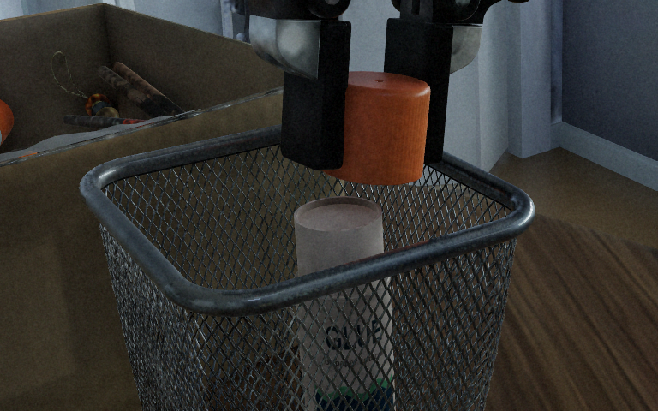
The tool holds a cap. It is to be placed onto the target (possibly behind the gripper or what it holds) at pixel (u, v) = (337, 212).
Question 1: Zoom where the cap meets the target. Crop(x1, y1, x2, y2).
crop(200, 30, 500, 330)
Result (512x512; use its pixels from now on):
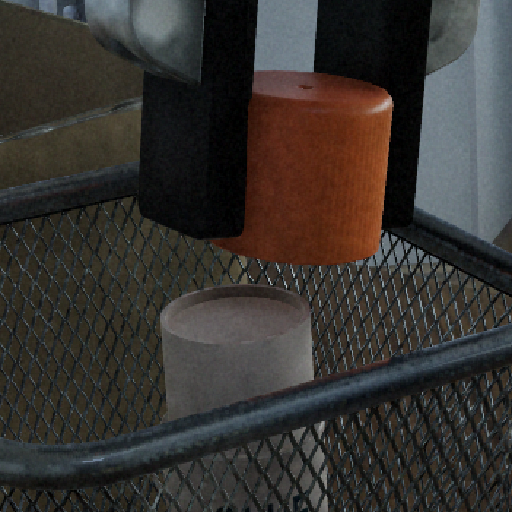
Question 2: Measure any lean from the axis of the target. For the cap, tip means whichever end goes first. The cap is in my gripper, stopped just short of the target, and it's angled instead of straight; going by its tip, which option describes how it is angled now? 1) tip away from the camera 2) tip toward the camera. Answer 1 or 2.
2
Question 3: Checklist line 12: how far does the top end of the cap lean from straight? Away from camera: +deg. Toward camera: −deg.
5°
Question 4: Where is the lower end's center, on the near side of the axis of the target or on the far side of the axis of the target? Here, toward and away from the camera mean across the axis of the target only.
Far side
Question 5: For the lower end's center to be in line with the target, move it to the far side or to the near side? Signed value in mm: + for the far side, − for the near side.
-2.1
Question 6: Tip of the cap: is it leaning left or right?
Left.
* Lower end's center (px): (291, 239)
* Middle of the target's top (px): (235, 312)
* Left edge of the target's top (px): (159, 316)
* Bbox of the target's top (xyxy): [160, 283, 310, 344]
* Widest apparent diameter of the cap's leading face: 176 px
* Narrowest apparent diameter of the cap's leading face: 48 px
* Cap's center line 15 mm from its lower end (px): (299, 146)
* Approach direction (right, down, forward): [0.06, 0.92, 0.40]
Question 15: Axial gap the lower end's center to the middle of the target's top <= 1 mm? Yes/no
No
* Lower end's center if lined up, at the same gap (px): (231, 247)
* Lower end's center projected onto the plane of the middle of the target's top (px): (294, 304)
